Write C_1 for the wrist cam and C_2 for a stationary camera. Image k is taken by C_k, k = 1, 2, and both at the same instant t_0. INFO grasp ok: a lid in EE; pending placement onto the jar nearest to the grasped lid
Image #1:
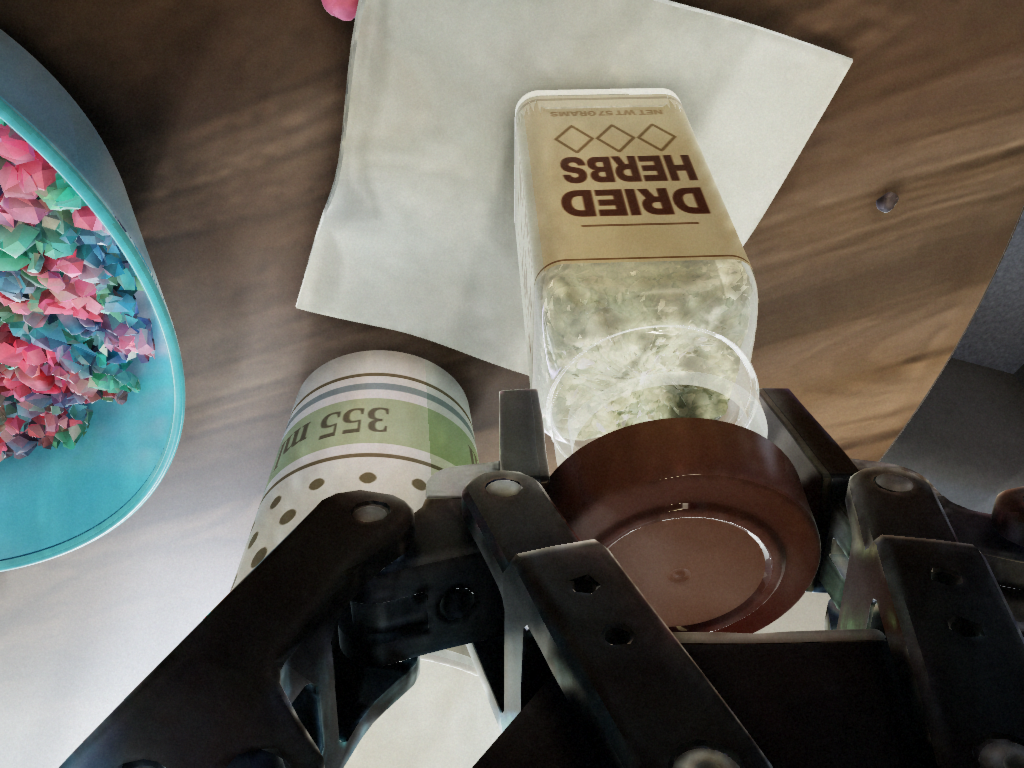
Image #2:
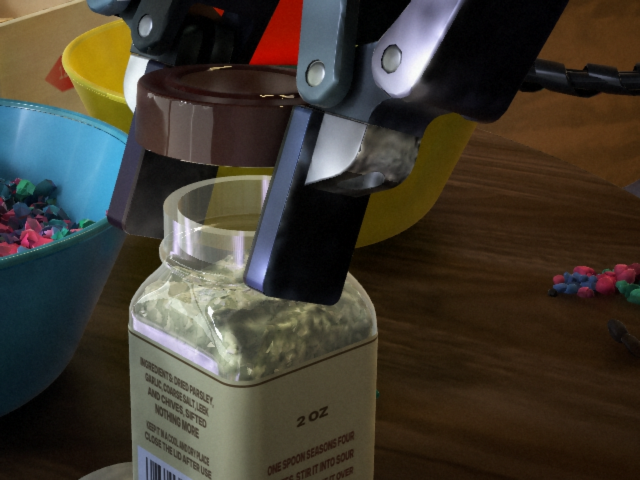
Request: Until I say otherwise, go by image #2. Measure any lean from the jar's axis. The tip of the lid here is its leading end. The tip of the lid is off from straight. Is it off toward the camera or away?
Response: toward
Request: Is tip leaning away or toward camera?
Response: toward
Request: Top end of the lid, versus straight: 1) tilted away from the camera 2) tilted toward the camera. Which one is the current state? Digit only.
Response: 1
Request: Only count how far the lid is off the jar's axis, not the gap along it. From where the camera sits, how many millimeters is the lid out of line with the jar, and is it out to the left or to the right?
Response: 2.1 mm, to the left
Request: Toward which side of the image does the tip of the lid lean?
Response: Left
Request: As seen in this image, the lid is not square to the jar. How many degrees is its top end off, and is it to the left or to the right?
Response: 3 degrees, to the right
